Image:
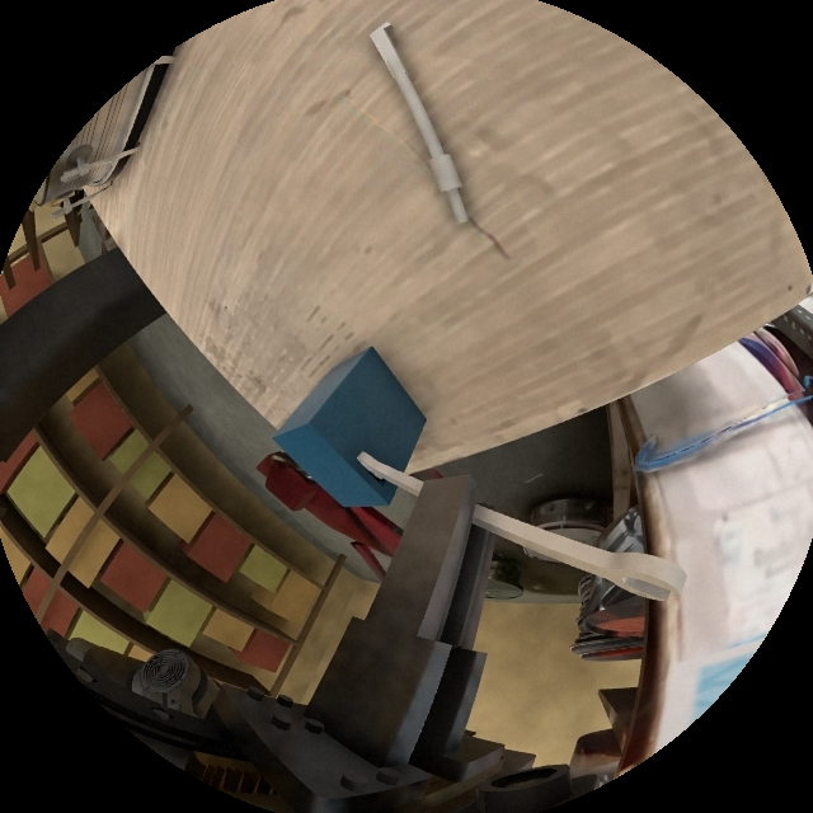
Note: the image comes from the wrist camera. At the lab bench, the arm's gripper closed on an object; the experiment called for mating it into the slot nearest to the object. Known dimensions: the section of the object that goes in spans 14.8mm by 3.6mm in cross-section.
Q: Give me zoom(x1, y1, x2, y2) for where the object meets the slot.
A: zoom(330, 360, 490, 520)
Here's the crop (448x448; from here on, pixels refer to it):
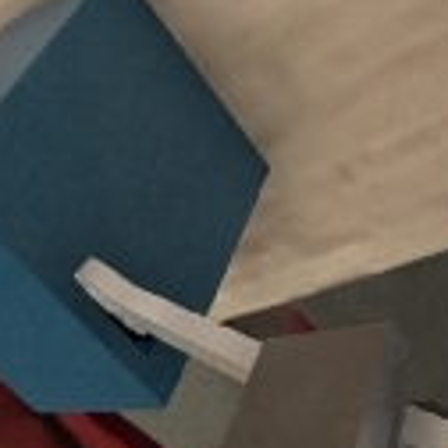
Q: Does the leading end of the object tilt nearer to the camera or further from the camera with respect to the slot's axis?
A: further
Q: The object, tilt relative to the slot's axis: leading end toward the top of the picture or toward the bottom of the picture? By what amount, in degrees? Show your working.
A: Leading end at (97, 287)
50 mm back along its center line: (280, 376)
If it were straight, that would be at (357, 234)
The difference has a component of 121.7 px toward the bottom of the picture
At about 8.0 px/mm, that's 121.7 / 8.0 = 15.2 mm
Its tail end leans asin(15.2 / 50) = 18° that way, so its leading end points toward the top of the picture
Final answer: 18° up
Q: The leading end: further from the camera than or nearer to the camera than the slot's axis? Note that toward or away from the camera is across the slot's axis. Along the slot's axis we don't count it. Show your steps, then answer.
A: Leading end at (97, 287), slot at (126, 321)
Gap along the axis ≈ 3.8 mm
Pushed straight in, it lands at (82, 289)
Its miss has a component of 38.5 px nearer to the camera
Scale that way ≈ 4.13 px/mm
Offset = 38.5 / 4.13 = 9.3 mm
Final answer: nearer
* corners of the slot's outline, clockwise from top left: (105, 284), (156, 338), (147, 356), (94, 302)
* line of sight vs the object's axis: 29°
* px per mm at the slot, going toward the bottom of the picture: 5.6
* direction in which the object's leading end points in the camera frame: [-0.55, -0.05, 0.84]
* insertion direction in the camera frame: [-0.77, 0.25, 0.59]
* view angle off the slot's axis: 45°
